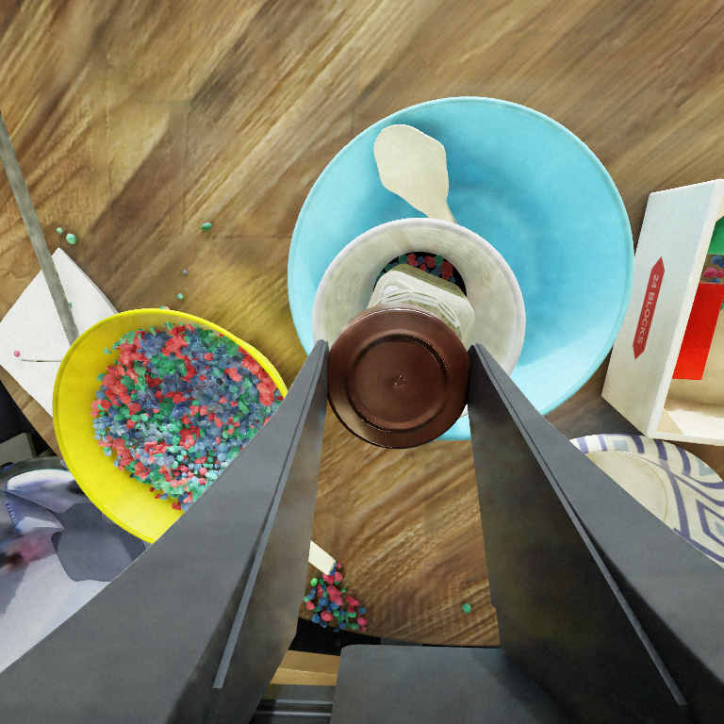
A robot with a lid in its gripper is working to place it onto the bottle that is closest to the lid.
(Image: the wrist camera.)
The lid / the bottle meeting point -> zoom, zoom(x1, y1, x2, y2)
zoom(250, 230, 500, 480)
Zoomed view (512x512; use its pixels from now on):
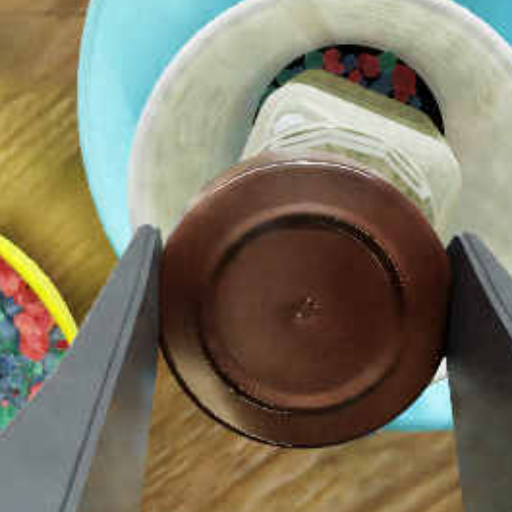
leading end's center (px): (298, 289)
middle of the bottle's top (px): (325, 249)
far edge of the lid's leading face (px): (271, 418)
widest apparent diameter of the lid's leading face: 280 px
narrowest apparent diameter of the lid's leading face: 269 px
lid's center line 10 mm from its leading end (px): (302, 308)
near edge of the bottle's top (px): (350, 137)
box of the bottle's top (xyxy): [213, 134, 442, 355]
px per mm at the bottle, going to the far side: 5.7
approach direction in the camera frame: [0.15, -0.27, 0.95]
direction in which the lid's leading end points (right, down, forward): [0.01, -0.25, 0.97]

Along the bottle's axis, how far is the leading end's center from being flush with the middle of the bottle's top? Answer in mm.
Unclear when looking along the axis: about 2 to 18 mm. A side view would settle it.
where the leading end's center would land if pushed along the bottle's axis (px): (303, 269)

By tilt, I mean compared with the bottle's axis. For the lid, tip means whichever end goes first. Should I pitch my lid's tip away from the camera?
No.

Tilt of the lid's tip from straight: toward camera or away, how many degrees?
Away, 3.1°

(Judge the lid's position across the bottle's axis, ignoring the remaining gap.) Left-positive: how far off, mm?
3 mm

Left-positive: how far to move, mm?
-3 mm

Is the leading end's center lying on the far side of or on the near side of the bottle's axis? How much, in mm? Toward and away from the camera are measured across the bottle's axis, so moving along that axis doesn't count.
4 mm to the far side

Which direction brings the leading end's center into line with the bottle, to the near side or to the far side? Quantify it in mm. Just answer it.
4 mm to the near side

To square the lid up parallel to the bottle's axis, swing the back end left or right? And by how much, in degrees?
7.6° left

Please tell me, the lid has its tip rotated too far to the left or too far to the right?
Too far to the left.
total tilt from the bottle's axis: 8.2°
